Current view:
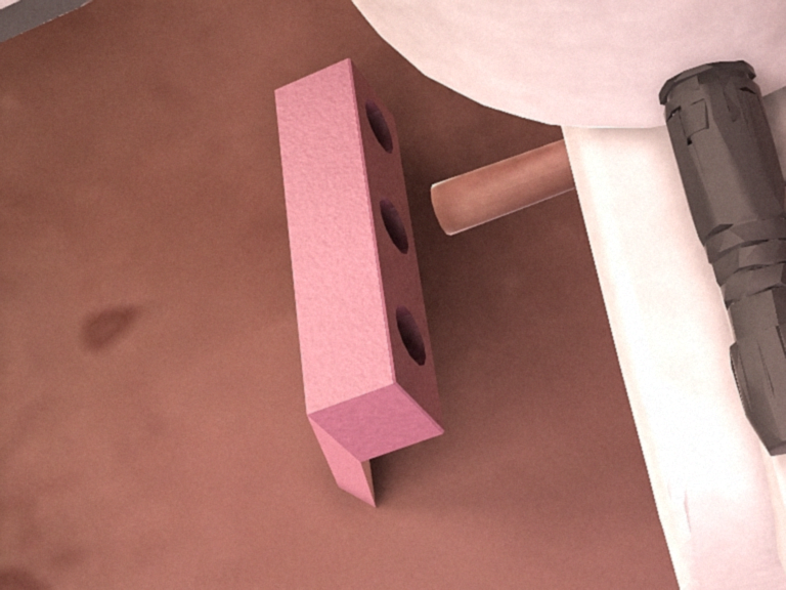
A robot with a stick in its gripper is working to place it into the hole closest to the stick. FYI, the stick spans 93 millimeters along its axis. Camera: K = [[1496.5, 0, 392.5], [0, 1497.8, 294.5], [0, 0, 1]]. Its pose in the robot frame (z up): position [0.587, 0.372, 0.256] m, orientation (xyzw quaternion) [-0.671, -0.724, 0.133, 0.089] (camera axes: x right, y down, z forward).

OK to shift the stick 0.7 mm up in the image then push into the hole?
No. Swing the stick's back end 3 degrees up in the image, pivoting on its leading end. Then make that move, and push it straight in.
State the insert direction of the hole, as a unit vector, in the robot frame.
[0.31, -0.89, -0.34]
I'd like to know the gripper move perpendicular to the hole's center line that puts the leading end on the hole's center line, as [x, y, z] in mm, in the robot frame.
[-0.4, -0.4, 0.7]
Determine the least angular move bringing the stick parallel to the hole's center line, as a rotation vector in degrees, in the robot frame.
[0, -1, 3]
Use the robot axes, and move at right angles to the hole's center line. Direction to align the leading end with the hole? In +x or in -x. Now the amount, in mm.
-x, 0.4 mm
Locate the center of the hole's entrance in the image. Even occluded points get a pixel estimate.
(394, 225)
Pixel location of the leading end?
(441, 209)
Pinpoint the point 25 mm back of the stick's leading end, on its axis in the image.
(547, 174)
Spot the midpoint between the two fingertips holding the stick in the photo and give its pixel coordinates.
(658, 146)
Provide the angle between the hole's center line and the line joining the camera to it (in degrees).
74 degrees
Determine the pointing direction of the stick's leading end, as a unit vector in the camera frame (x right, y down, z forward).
[-0.90, 0.29, 0.32]
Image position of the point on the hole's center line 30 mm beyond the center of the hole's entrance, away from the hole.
(517, 176)
